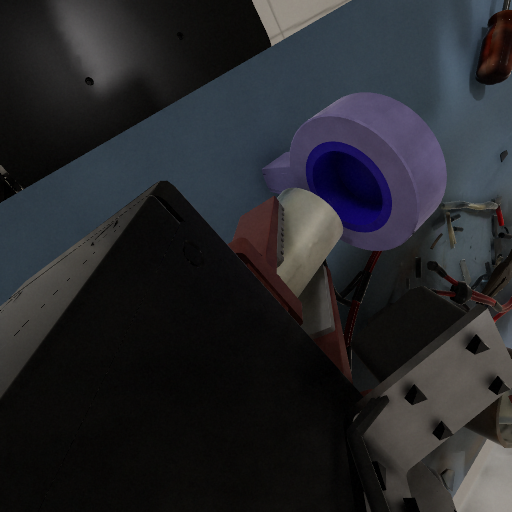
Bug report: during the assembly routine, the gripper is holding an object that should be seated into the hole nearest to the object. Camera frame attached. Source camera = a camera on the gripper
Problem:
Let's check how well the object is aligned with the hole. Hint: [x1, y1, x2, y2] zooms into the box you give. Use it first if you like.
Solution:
[260, 120, 430, 290]
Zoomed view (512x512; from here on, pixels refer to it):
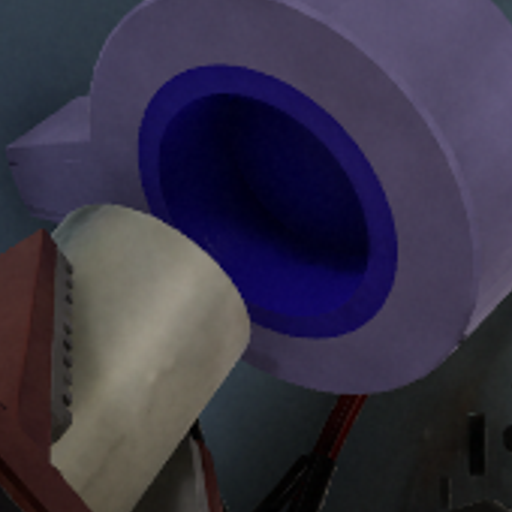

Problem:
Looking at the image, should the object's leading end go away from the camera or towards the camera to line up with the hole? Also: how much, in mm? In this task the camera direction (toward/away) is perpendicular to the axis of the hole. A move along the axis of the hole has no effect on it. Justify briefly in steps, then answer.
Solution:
Leading end at (152, 285), hole at (255, 210)
Gap along the axis ≈ 9.1 mm
Pushed straight in, it lands at (188, 255)
Its miss has a component of 79.7 px away from the camera
Scale that way ≈ 3.99 px/mm
Offset = 79.7 / 3.99 = 20.0 mm
Answer: Towards, 20.0 mm
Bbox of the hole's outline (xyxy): [158, 93, 368, 316]
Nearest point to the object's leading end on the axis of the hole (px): (216, 243)
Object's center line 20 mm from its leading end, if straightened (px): (68, 356)
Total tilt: 12 degrees
